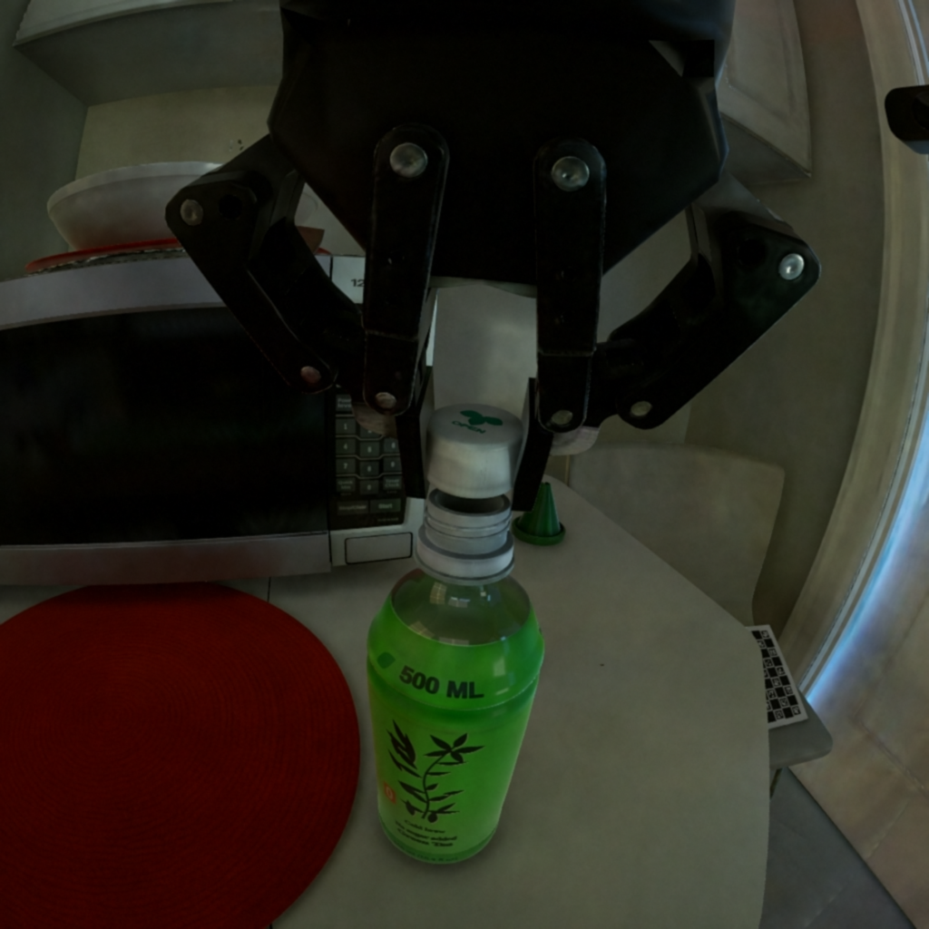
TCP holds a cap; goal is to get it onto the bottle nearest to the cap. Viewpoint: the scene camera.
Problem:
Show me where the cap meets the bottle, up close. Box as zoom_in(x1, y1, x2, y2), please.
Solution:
zoom_in(400, 390, 570, 560)
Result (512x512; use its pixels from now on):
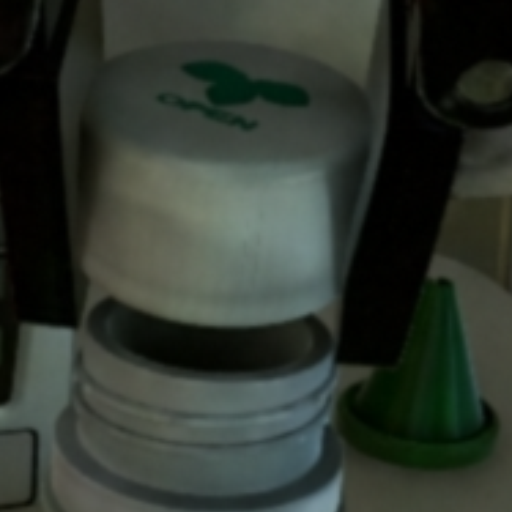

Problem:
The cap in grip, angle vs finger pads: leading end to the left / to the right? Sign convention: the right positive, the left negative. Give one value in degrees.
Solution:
0

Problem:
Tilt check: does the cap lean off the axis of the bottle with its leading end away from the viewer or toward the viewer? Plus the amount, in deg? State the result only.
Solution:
Away, 12°

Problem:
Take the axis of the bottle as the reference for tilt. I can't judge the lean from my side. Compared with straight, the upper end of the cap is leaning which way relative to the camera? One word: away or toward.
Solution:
toward

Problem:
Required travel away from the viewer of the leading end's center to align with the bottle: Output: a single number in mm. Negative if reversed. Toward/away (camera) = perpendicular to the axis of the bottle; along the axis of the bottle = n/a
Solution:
-4

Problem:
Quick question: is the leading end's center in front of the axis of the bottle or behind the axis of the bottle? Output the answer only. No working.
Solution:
Behind

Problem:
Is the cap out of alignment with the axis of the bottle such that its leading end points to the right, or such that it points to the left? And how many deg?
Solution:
0°

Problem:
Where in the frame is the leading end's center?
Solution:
[215, 247]

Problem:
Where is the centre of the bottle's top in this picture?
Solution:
[210, 327]

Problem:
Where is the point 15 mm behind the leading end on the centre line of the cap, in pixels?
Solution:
[226, 116]

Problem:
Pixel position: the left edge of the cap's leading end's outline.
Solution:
[70, 234]

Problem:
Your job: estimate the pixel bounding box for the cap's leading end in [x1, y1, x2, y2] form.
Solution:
[69, 176, 361, 333]

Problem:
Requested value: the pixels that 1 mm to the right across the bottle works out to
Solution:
9.9

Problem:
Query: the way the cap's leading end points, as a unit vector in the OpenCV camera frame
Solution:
[-0.07, 0.85, 0.52]

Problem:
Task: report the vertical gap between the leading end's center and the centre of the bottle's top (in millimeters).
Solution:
7 mm

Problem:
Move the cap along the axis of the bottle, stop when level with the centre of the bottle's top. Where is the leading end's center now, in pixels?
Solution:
[209, 312]

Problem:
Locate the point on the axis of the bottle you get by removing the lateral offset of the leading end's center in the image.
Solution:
[216, 260]
